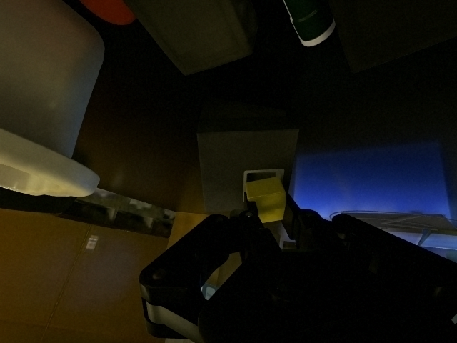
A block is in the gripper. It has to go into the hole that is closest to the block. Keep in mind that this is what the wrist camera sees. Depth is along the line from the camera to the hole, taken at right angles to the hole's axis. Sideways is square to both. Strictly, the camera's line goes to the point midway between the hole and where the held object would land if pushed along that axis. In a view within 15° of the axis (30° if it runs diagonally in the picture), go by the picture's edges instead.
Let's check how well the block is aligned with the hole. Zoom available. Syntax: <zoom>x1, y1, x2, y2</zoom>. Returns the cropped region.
<zoom>220, 140, 320, 240</zoom>
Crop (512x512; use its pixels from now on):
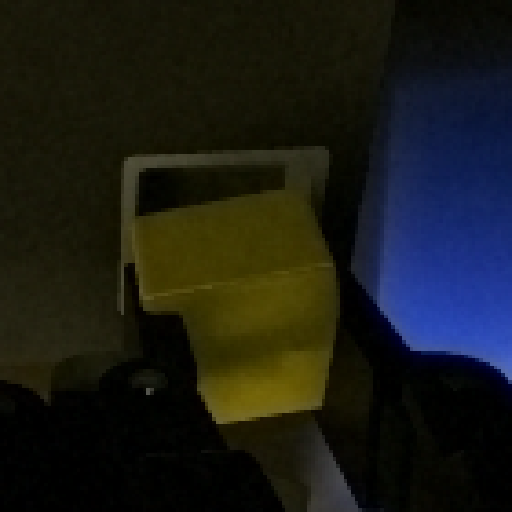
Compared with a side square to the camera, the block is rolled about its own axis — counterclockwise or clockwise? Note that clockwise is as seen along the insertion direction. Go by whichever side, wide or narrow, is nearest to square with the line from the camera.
clockwise
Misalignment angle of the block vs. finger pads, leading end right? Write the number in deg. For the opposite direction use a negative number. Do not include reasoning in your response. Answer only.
0
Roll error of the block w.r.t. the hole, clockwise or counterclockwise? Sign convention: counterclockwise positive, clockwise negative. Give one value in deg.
12
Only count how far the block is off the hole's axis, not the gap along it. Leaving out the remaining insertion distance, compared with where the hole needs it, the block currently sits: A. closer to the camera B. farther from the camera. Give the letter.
B
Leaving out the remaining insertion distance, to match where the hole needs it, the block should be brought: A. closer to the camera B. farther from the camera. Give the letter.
A
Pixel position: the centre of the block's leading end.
(226, 265)
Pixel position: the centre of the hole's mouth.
(220, 235)
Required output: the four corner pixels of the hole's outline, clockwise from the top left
(138, 168), (315, 160), (295, 296), (132, 305)
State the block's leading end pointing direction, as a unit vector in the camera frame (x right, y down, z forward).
[-0.01, -0.51, 0.86]
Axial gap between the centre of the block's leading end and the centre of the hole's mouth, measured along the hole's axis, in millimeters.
4 mm
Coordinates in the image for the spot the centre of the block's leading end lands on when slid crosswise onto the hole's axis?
(226, 251)
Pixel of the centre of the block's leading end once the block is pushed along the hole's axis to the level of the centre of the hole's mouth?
(220, 249)
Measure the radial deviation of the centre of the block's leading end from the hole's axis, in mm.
3
